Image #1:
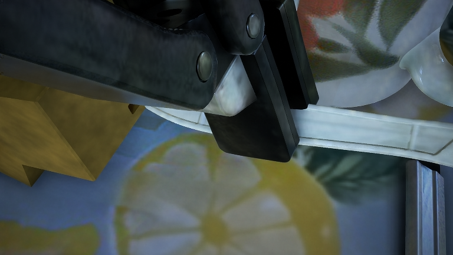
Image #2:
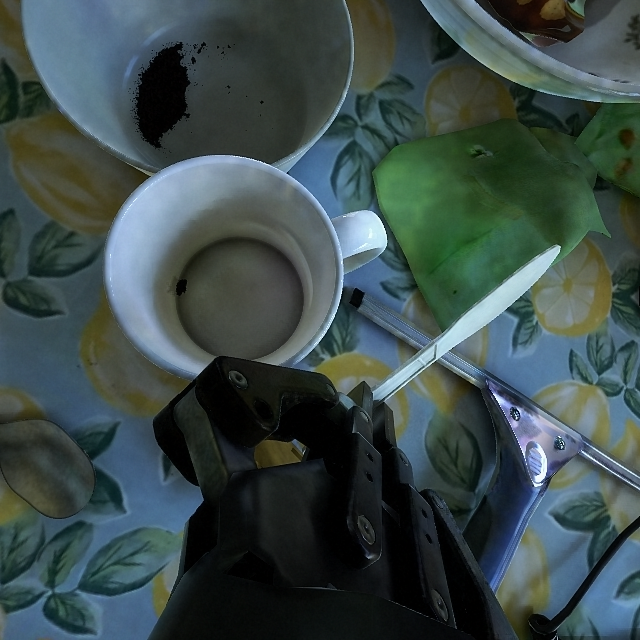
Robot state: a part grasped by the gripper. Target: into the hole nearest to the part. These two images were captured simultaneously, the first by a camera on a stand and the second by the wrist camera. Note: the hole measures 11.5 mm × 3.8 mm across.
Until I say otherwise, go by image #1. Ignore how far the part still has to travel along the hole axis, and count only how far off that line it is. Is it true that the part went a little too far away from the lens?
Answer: Yes
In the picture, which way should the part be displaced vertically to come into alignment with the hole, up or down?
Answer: Up
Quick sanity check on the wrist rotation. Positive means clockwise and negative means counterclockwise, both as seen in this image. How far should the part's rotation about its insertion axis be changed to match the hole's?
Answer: 25°
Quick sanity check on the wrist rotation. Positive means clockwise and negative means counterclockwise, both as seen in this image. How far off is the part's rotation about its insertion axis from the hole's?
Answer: -25°
